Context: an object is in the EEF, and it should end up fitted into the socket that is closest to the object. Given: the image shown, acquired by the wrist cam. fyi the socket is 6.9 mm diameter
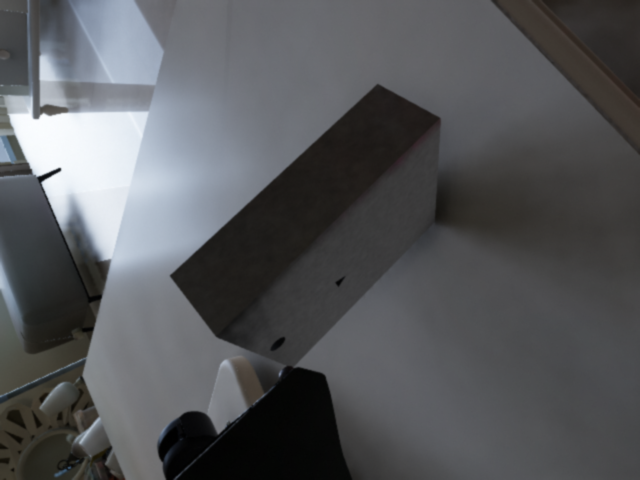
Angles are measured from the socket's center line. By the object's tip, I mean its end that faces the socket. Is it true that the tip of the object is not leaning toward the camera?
No

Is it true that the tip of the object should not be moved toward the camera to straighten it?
Yes

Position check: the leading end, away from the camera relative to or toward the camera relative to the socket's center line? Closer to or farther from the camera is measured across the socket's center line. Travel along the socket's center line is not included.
Toward

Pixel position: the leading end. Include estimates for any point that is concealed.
(283, 370)

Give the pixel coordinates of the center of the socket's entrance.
(277, 344)

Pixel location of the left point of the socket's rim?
(270, 350)

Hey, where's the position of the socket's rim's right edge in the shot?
(285, 337)

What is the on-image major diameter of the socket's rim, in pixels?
19

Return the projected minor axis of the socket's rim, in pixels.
7

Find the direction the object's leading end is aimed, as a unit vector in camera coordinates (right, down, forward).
[-0.68, -0.64, 0.34]

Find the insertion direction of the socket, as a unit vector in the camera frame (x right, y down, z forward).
[-0.66, -0.59, 0.46]

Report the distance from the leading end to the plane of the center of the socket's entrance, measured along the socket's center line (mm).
9.5

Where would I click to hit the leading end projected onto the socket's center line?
(293, 362)

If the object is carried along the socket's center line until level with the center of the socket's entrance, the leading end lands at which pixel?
(267, 350)

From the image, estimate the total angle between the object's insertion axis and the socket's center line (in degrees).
7.6
